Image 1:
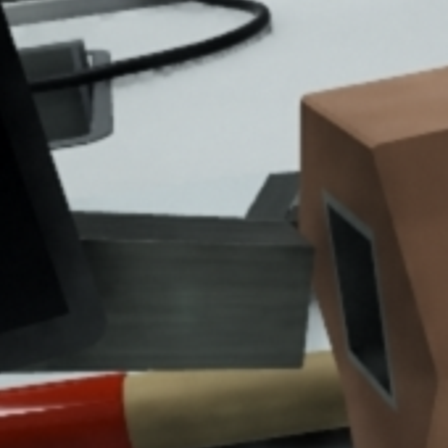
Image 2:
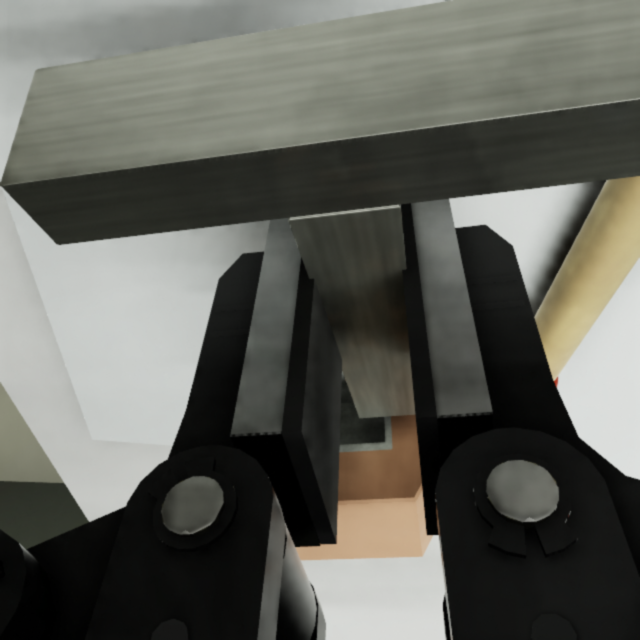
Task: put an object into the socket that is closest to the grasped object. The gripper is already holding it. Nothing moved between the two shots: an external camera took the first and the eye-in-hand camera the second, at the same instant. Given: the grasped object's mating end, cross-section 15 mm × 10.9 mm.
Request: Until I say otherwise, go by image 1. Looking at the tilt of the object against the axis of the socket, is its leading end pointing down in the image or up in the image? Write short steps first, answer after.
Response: Leading end at (296, 293)
20 mm back along its center line: (126, 291)
If it were straight, that would be at (131, 335)
The difference has a component of 43.2 px up in the image
At about 8.96 px/mm, that's 43.2 / 8.96 = 4.8 mm
Its tail end leans asin(4.8 / 20) = 14° that way, so its leading end points down in the image
Answer: down

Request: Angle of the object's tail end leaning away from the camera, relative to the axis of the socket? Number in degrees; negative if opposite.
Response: -6

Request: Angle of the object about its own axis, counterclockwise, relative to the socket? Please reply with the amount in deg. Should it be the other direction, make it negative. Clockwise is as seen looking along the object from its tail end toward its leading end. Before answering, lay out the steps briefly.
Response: Across its leading end, its midline runs from (291, 351) to (302, 231)
Matched to the socket, that would run from (291, 351) to (302, 232)
So it's rolled about 0°
Answer: 0

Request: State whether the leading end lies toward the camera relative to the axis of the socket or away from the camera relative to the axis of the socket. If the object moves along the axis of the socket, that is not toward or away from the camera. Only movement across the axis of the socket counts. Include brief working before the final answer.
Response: Image 1: leading end at (296, 293), socket at (359, 299)
Image 2: leading end at (386, 378), socket at (345, 401)
Let g be the gap along the axis, d the offset away from image 1's camera, and s the offset downward in image 1
s ≈ -2.5 mm
In image 1 it looks 7.0 mm out along the axis: 0.97 g + 0.26 d = 7.0
In image 2 it looks 8.5 mm across the axis (right is positive): 0.98 d - 0.21 s = 8.5
Solving: g = 5.0 mm, d = 8.1 mm
Answer: away
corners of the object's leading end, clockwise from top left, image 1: (289, 218), (316, 245), (304, 368), (278, 336)
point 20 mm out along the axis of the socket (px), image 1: (189, 343)
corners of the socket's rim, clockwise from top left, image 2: (309, 366), (382, 360), (385, 442), (304, 446)
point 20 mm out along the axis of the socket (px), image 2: (328, 332)
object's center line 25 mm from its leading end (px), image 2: (374, 314)
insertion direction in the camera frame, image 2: [0.17, 0.68, 0.71]
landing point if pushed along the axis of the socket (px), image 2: (389, 394)
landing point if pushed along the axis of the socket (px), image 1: (336, 283)

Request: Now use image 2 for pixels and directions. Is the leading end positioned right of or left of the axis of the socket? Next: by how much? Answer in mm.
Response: 8.6 mm right

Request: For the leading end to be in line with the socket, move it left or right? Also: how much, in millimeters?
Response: 8.6 mm left
